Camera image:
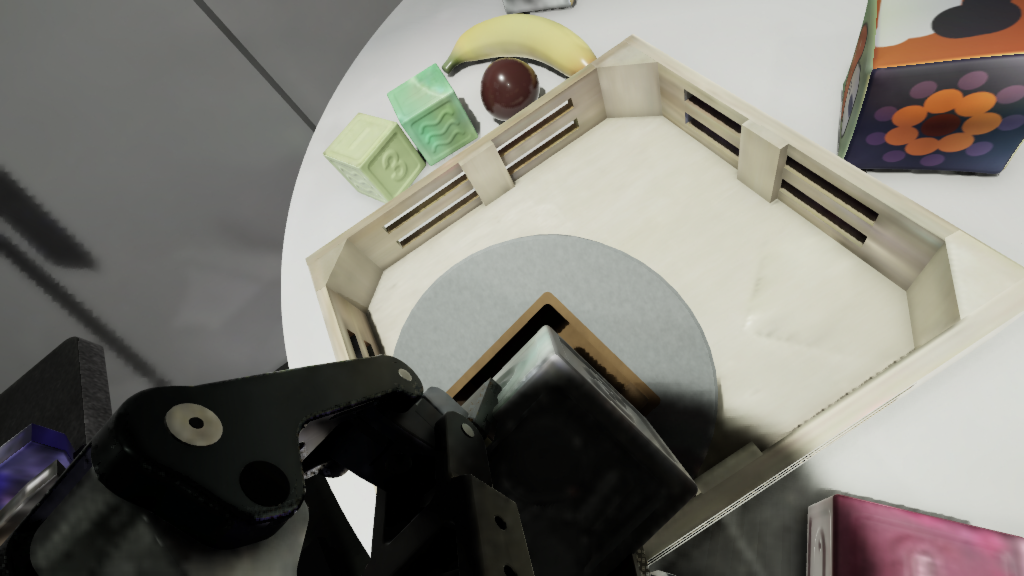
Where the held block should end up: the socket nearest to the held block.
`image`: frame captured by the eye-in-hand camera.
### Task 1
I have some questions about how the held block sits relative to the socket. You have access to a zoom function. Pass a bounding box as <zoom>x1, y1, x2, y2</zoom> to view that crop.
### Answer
<zoom>420, 220, 750, 550</zoom>
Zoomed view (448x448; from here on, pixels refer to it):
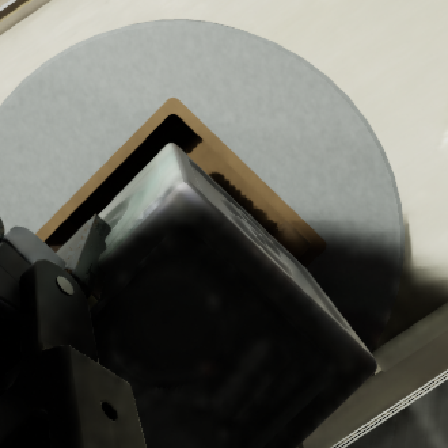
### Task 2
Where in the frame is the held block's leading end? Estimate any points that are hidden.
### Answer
(172, 274)
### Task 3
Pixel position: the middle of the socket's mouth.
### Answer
(173, 244)
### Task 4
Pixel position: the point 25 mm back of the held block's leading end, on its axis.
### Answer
(177, 311)
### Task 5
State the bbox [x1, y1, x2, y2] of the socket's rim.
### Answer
[40, 110, 312, 371]
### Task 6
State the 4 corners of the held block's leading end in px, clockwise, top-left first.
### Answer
(171, 139), (309, 271), (173, 406), (36, 277)
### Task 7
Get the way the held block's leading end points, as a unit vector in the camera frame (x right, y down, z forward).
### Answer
[0.03, -0.06, 1.00]
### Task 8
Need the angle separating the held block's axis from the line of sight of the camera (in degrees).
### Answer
20
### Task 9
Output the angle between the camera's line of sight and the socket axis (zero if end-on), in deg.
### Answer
21
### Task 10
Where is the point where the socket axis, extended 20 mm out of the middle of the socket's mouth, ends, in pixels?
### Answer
(172, 272)
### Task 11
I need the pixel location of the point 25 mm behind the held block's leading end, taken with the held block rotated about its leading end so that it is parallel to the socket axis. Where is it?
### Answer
(170, 317)
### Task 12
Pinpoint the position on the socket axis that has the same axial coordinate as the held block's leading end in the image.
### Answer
(173, 258)
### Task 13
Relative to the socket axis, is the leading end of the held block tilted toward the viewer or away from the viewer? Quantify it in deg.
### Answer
4 degrees away
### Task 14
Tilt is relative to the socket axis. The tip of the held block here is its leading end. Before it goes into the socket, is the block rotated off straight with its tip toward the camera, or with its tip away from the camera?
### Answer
It's rotated with its tip away from the camera.
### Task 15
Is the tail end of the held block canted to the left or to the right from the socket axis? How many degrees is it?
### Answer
4 degrees right
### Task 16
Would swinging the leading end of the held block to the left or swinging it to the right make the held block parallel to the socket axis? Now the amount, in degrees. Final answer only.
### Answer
4 degrees right
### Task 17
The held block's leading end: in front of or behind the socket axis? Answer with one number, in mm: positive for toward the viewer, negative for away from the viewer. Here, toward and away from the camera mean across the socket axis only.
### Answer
-4.8
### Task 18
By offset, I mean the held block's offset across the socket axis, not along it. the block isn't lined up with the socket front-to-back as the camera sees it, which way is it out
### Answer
back, away from the camera
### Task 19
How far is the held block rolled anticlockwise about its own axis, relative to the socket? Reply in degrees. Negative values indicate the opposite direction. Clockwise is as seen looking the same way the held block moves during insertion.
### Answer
0
